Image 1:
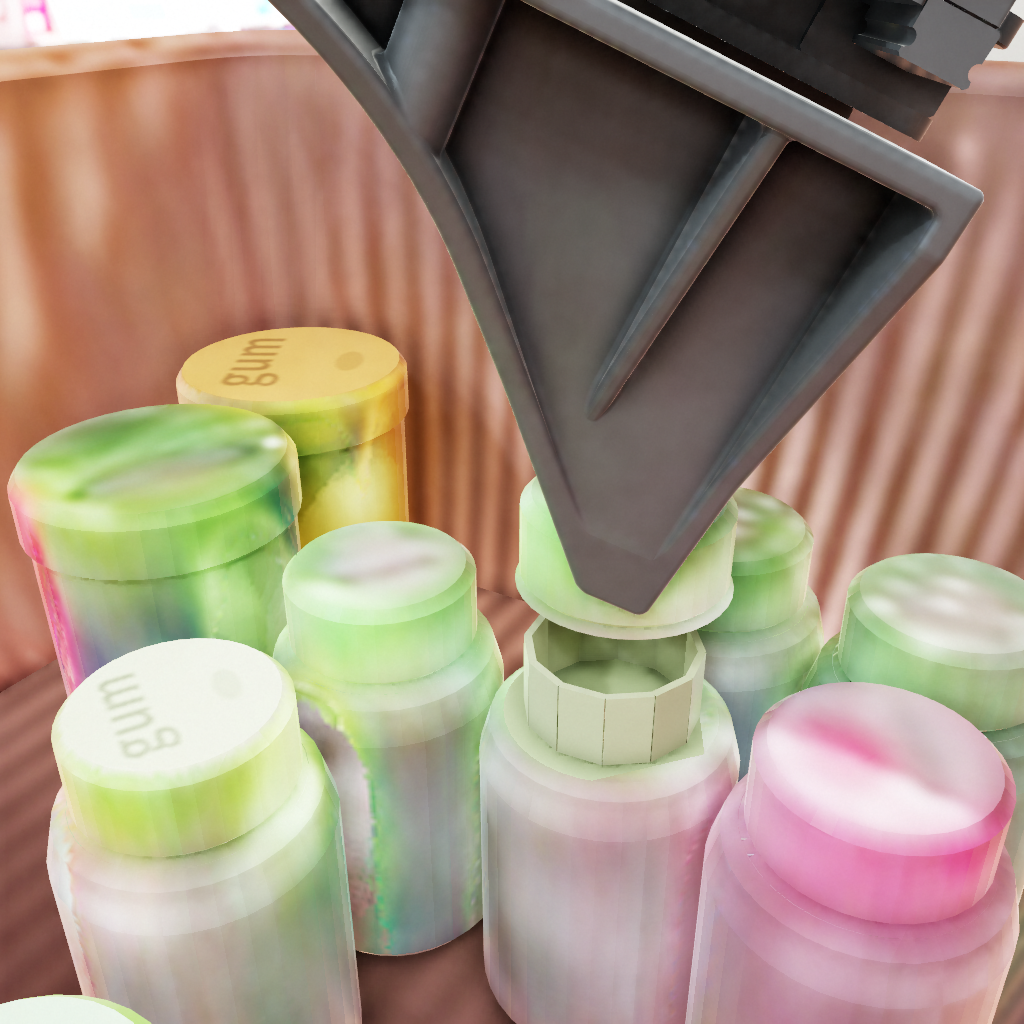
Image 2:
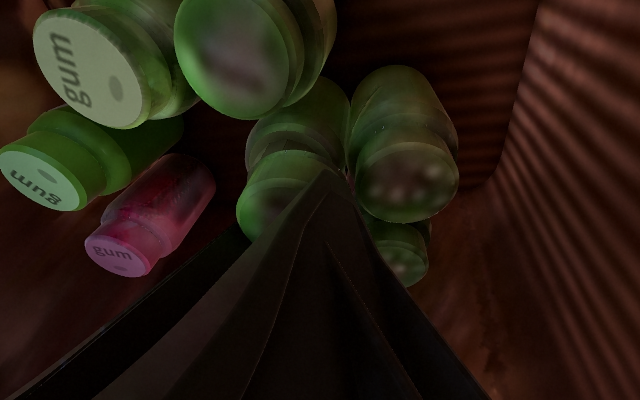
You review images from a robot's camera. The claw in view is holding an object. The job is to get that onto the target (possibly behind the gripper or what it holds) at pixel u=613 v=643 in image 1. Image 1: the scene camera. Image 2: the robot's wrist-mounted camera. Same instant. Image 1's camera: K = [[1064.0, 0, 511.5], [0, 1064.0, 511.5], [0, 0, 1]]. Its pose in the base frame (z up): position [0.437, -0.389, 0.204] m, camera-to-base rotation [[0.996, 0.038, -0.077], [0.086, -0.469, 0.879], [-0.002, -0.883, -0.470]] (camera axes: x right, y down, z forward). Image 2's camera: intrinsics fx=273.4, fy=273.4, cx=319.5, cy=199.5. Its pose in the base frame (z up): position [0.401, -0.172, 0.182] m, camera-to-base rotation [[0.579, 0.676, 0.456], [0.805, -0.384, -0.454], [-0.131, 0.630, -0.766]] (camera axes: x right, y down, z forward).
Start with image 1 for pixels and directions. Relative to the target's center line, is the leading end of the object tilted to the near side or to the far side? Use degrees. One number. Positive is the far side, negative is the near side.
0
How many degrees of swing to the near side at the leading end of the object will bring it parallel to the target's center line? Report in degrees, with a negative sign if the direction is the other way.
0
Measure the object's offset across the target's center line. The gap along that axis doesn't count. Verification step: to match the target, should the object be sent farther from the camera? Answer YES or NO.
NO
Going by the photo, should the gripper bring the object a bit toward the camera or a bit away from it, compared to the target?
A bit toward the camera, 9.2 mm.
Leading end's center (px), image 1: (623, 577)
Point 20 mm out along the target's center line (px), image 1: (619, 544)
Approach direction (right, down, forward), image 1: [0.00, 0.88, 0.47]
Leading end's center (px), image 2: (299, 195)
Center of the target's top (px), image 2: (283, 190)
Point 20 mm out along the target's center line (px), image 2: (270, 223)
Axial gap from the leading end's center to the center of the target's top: 8.0 mm
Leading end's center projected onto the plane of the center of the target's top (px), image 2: (303, 183)
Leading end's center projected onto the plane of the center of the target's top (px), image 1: (621, 615)
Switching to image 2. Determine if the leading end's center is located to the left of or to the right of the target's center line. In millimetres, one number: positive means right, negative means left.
+6.4
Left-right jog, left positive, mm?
6.4 mm
